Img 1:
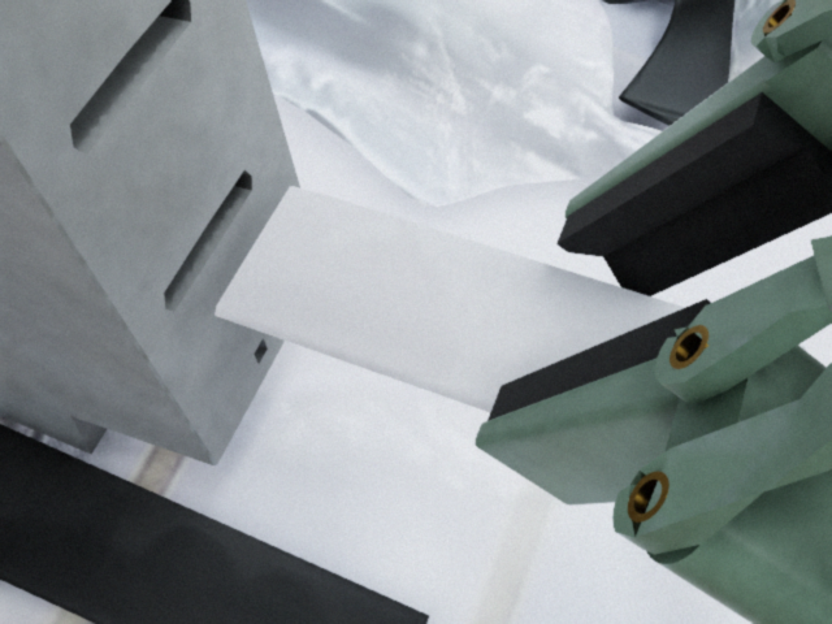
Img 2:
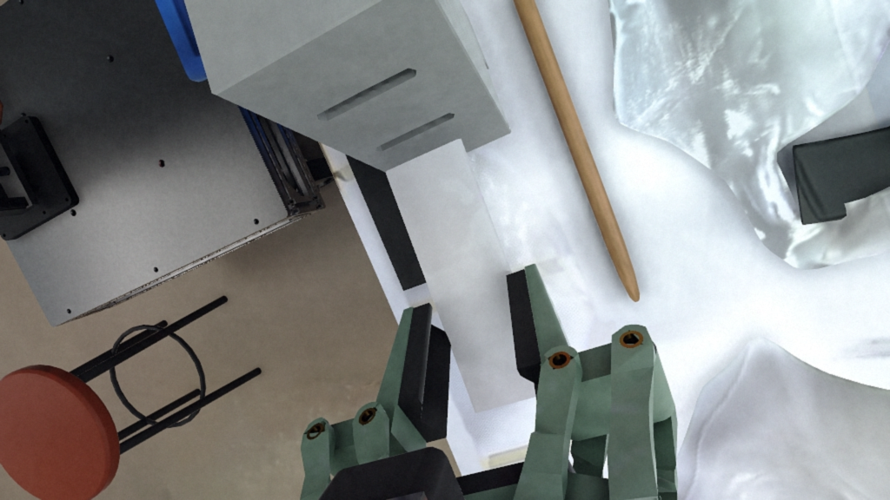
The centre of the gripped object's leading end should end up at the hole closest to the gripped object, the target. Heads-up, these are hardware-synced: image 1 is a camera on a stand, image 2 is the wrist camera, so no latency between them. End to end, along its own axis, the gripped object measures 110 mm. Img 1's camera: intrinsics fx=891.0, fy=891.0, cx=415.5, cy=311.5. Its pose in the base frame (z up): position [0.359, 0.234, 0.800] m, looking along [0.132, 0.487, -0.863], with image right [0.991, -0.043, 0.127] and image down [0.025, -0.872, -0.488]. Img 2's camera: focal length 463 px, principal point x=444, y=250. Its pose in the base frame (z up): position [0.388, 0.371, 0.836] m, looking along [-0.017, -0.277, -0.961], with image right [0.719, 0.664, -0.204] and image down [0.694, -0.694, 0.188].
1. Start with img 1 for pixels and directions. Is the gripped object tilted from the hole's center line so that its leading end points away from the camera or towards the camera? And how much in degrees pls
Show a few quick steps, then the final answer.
If it were straight, the gripped object would be seen about 63° from end-on
It's seen about 67° from end-on
Its back end leans 67 - 63 = 4° away from the camera, so its leading end points towards the camera
Answer: 4° towards
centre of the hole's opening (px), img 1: x=210, y=238
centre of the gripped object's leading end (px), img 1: x=255, y=247
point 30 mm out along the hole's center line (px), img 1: x=337, y=272
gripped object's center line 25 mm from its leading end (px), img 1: x=365, y=283
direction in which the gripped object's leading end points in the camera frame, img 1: [-0.93, -0.31, 0.20]
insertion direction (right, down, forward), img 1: [-0.93, -0.25, 0.27]
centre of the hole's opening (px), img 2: x=414, y=132
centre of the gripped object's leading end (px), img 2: x=422, y=155
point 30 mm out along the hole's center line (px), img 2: x=437, y=197
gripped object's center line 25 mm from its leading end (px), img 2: x=442, y=210
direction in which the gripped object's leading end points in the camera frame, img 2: [-0.35, -0.94, 0.04]
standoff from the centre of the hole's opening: 11.1 mm
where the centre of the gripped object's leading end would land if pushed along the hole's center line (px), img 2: x=413, y=132
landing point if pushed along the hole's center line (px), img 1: x=209, y=235
